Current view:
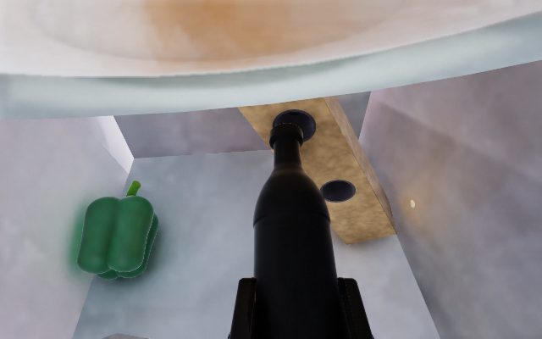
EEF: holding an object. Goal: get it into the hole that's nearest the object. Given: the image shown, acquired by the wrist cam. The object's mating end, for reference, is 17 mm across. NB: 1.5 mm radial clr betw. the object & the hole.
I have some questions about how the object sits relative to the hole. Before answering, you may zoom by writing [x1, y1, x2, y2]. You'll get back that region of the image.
[180, 70, 350, 240]
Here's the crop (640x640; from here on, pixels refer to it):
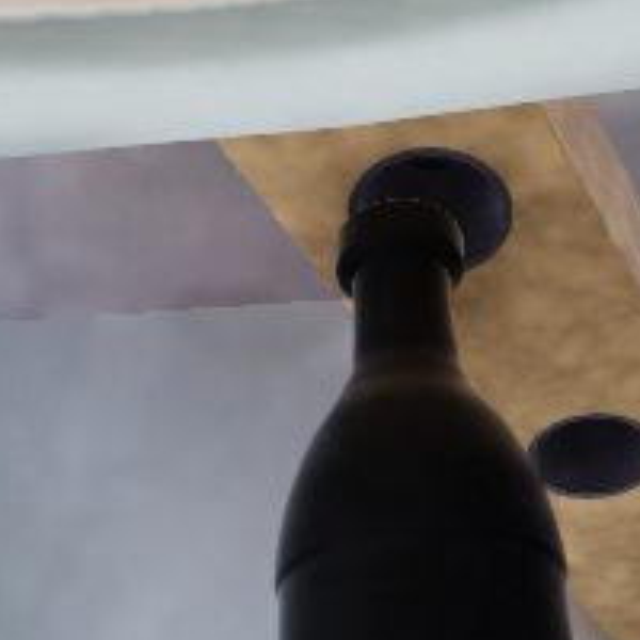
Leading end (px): (398, 237)
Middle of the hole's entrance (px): (429, 216)
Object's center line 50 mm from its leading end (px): (420, 587)
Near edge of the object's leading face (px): (400, 193)
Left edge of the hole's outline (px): (356, 213)
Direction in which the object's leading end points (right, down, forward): [-0.02, -0.83, 0.56]
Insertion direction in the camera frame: [0.07, -0.73, 0.68]
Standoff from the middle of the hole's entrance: 5.3 mm
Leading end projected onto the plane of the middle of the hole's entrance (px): (399, 212)
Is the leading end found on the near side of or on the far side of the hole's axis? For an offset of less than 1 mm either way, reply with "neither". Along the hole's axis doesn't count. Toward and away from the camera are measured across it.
neither
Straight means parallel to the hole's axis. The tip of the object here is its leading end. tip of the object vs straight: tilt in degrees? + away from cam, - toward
-9.4°
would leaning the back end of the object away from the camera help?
no
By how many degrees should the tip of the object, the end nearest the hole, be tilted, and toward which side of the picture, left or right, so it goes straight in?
5.0° to the right
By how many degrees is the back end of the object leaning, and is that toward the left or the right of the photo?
5.0°, toward the right.
